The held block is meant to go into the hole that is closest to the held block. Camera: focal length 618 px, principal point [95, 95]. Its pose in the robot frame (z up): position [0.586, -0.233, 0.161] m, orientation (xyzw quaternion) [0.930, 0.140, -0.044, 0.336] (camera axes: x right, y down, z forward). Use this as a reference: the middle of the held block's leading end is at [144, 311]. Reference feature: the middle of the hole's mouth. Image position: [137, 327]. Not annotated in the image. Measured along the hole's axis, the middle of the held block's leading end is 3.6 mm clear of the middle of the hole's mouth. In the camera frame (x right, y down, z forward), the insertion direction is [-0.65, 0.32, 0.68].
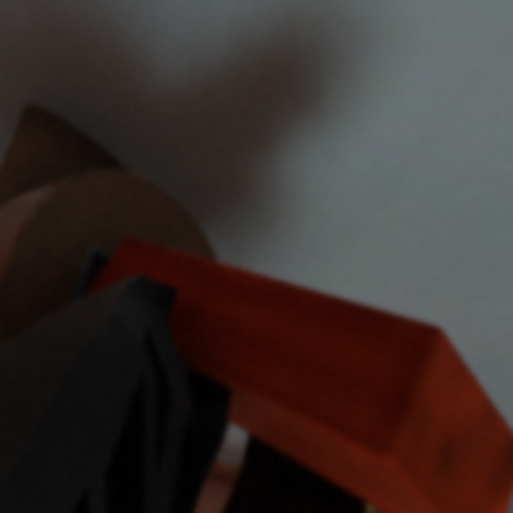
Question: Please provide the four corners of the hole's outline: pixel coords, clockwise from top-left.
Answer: [95, 249], [195, 321], [179, 405], [67, 335]

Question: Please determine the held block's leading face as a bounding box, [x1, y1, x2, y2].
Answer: [74, 232, 205, 387]

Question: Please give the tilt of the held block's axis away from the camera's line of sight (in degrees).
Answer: 41°

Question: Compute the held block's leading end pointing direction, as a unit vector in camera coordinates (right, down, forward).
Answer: [-0.54, 0.02, 0.84]

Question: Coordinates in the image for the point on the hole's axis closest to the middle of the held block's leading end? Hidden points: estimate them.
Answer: [150, 326]

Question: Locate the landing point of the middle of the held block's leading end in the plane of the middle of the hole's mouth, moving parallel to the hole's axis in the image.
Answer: [131, 312]

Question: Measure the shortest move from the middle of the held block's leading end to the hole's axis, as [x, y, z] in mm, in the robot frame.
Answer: [1.9, -1.7, 1.8]

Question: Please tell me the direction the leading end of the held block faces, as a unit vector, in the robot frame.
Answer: [-0.50, -0.68, -0.54]

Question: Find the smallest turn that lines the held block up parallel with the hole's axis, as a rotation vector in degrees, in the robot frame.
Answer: [-18, 10, 3]

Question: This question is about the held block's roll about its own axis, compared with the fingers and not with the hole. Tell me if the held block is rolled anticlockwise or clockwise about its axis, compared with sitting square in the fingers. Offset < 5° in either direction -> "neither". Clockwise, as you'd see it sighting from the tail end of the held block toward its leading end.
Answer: neither

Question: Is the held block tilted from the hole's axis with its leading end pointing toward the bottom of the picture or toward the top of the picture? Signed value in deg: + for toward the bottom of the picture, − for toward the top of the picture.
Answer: -19

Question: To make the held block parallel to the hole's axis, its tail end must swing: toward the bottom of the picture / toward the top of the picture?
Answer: Up

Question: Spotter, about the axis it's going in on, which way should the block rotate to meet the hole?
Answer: Counterclockwise

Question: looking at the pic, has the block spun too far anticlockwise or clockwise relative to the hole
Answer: clockwise

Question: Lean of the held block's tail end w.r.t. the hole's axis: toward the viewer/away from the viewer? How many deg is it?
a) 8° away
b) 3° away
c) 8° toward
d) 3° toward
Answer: c

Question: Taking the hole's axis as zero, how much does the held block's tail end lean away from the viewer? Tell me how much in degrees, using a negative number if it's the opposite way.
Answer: -8
